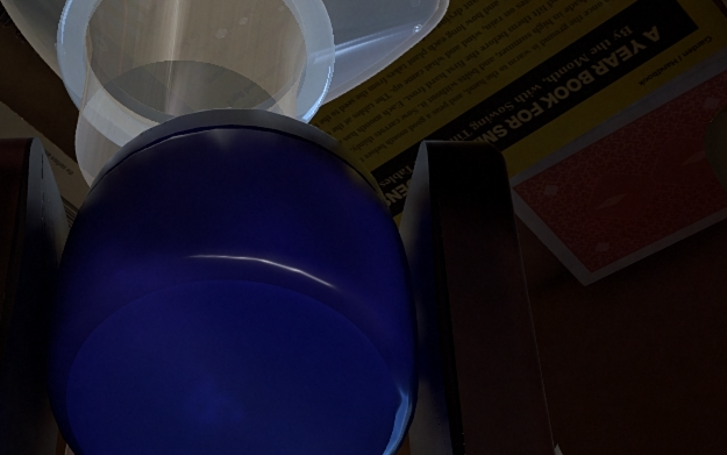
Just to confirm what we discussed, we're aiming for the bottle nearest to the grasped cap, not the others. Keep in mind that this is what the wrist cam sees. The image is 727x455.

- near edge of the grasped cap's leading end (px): x=247, y=102
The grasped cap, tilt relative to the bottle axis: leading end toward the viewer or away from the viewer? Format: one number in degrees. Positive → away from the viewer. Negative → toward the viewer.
7
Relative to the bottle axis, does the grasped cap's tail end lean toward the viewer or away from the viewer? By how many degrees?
7° toward
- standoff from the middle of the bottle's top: 10 mm
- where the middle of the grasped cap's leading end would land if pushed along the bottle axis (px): x=237, y=173
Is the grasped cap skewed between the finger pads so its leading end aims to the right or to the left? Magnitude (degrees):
0°
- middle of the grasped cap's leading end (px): x=235, y=240
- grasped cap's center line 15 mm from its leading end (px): x=231, y=347
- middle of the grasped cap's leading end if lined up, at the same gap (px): x=177, y=218
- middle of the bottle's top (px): x=184, y=153
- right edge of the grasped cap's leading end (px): x=391, y=251
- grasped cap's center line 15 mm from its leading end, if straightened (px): x=231, y=363
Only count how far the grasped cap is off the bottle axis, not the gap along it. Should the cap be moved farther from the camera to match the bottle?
No
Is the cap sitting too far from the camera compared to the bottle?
Yes
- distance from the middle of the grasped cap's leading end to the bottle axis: 6 mm
